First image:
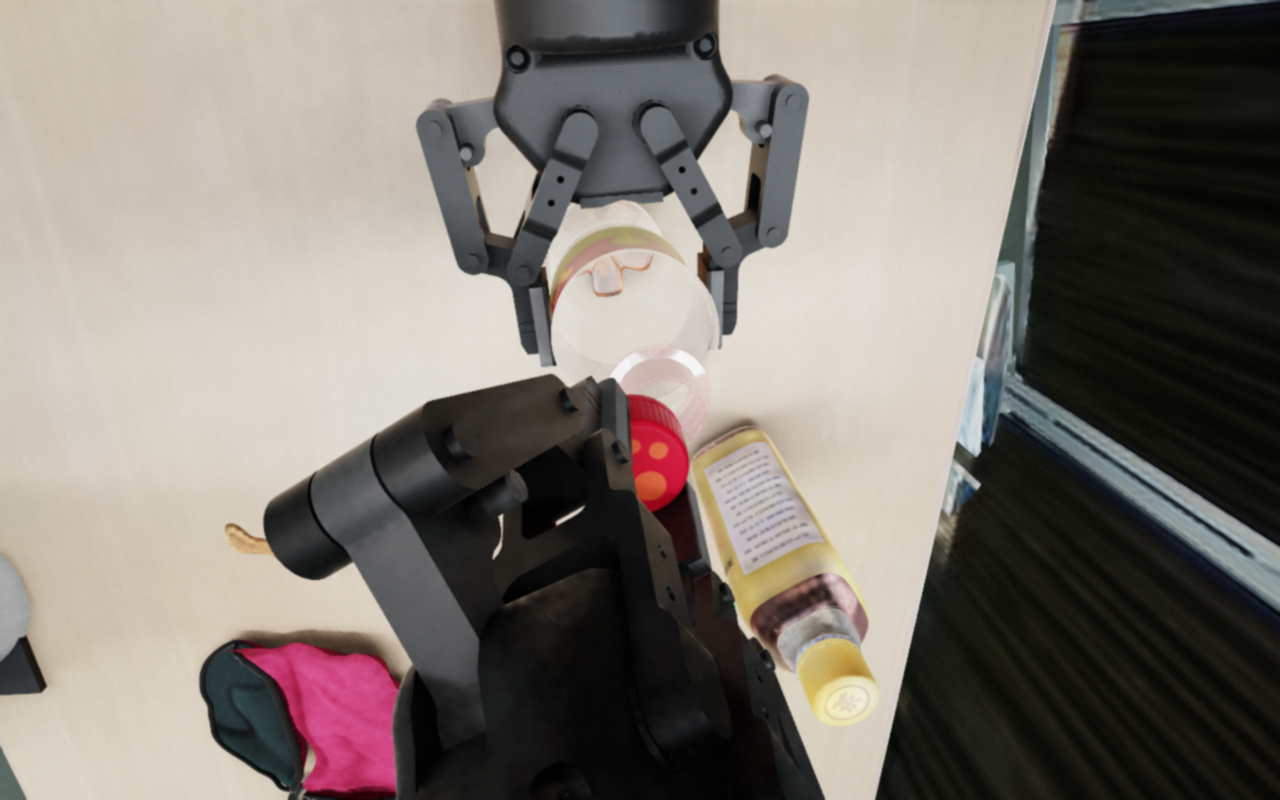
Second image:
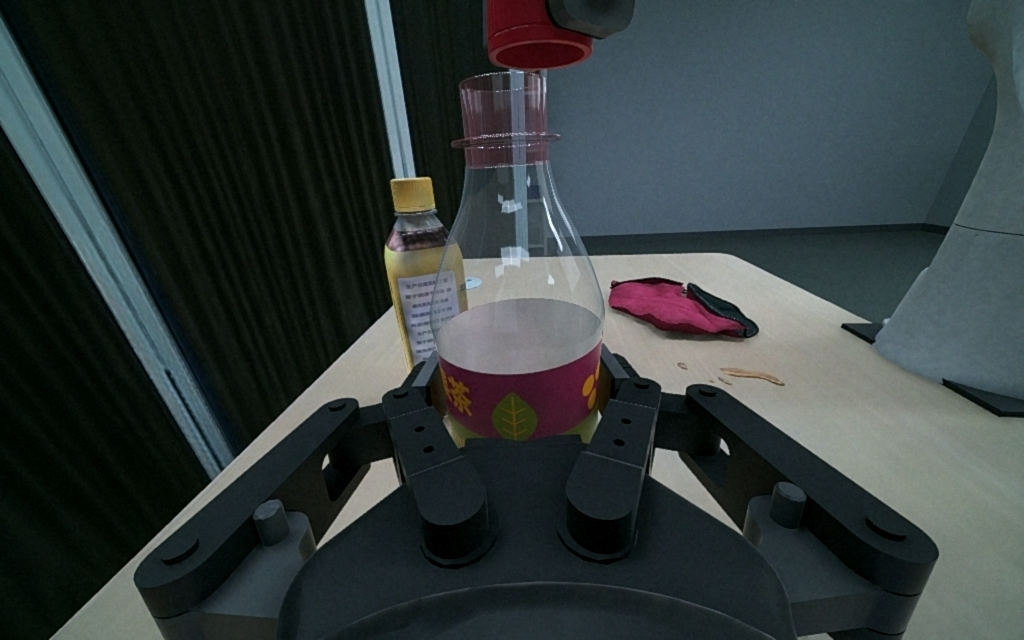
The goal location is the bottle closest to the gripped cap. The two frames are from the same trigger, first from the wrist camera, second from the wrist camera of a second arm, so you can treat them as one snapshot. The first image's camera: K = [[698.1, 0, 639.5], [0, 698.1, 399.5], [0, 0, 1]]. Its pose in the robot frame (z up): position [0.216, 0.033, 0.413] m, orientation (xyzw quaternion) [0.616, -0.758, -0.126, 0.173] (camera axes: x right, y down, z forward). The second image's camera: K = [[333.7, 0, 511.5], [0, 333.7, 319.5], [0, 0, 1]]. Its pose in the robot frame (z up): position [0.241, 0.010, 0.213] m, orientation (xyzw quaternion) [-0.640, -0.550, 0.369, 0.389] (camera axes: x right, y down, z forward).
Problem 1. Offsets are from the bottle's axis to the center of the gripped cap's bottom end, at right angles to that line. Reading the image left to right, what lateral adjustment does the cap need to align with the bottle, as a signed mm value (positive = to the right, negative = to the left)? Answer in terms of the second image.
-10.7 mm
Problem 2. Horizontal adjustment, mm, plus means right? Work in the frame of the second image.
-10.7 mm
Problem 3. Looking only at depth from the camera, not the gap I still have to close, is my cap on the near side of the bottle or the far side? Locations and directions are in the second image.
It's on the far side.
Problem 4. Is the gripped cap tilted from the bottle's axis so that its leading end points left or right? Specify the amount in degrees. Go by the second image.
left, 2°
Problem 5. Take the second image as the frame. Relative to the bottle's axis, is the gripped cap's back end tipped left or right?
right
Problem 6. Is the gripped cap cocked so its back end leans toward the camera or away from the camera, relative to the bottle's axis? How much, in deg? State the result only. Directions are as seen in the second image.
0°
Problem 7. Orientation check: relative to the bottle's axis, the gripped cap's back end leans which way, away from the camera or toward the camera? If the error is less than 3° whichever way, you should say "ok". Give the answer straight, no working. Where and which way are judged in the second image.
ok
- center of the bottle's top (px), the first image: (665, 416)
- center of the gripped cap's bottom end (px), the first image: (630, 442)
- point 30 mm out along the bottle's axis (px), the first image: (682, 468)
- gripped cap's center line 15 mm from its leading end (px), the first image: (634, 468)
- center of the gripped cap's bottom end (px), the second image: (539, 56)
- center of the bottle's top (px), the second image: (502, 82)
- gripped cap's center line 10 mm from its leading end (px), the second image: (540, 11)
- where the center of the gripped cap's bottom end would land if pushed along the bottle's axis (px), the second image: (539, 82)
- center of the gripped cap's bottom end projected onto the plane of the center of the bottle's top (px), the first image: (628, 432)
